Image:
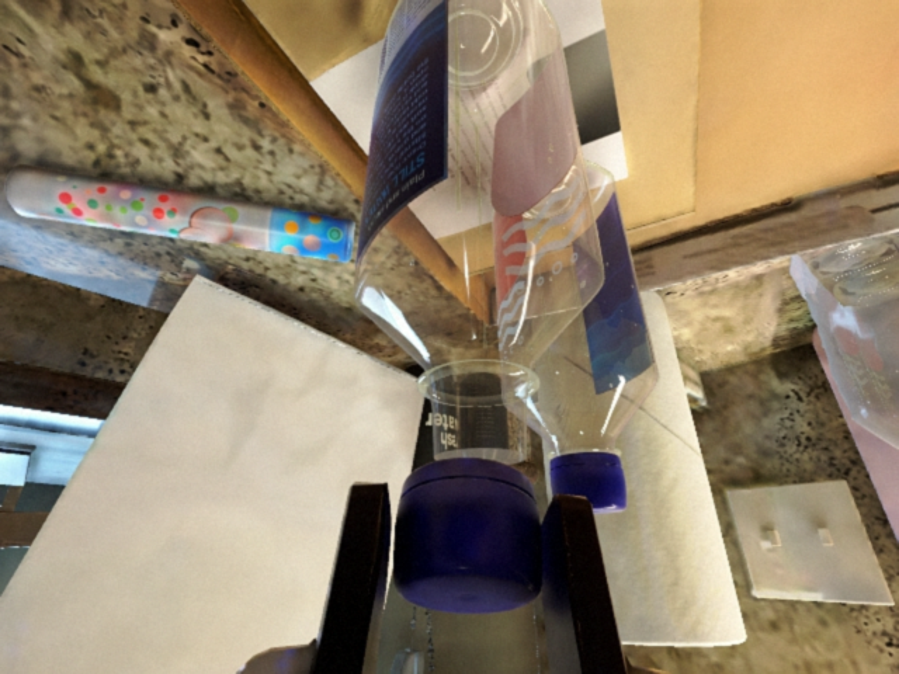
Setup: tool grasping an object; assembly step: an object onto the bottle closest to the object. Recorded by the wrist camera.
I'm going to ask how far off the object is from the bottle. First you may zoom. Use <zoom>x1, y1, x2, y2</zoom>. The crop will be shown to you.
<zoom>370, 420, 600, 650</zoom>
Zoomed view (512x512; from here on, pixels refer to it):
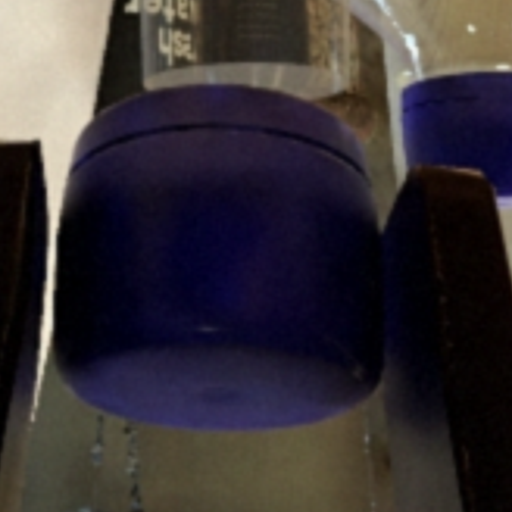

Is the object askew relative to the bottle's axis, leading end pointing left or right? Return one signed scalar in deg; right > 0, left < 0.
+1

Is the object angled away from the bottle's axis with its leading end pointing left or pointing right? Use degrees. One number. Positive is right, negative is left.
+1

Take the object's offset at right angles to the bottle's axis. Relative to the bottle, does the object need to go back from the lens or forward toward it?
Back from the lens, 3 mm.

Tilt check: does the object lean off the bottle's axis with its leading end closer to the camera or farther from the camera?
Farther
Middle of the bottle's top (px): (245, 86)
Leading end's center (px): (218, 154)
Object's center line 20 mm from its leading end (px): (217, 369)
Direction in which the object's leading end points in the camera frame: [0.03, -0.70, 0.71]
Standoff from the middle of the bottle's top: 8 mm
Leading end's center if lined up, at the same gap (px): (247, 159)
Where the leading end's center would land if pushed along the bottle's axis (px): (216, 80)
